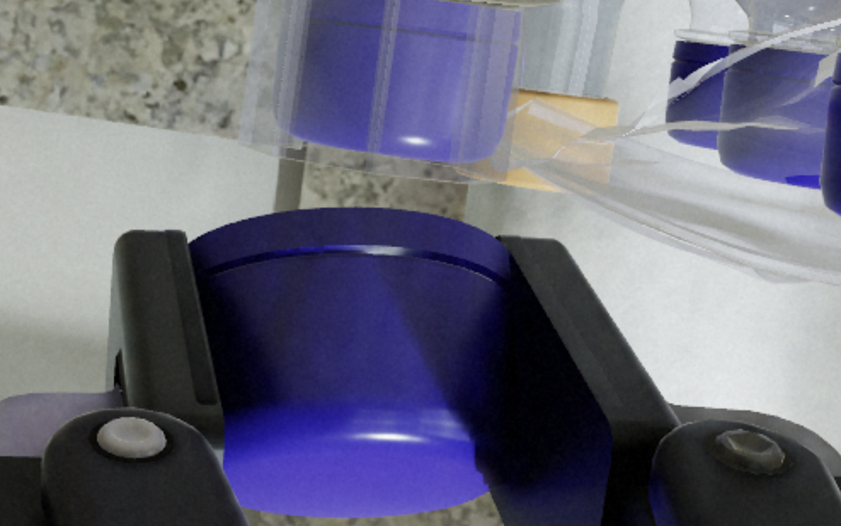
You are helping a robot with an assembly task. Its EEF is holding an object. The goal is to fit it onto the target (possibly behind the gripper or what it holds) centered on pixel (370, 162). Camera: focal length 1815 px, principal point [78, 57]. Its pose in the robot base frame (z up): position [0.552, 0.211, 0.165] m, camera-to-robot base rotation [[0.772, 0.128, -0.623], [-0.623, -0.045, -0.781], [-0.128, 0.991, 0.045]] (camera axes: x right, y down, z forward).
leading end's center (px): [338, 269]
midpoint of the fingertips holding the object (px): [327, 325]
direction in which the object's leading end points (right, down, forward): [0.02, -0.89, 0.45]
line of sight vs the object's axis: 70°
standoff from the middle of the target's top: 9 mm
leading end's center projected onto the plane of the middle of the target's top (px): [352, 168]

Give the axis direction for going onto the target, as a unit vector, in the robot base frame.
[0.00, 0.00, -1.00]

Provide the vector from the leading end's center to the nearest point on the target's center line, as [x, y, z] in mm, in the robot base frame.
[-3.2, -8.9, 0.0]

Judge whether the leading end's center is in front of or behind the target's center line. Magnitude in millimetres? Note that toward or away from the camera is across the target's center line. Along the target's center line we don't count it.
in front, 9 mm

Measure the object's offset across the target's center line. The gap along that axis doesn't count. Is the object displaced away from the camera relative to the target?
No

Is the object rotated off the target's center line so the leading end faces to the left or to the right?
left

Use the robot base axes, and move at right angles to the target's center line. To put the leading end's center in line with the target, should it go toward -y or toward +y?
-y

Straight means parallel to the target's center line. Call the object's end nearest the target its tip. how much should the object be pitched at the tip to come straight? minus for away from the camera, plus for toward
+28°
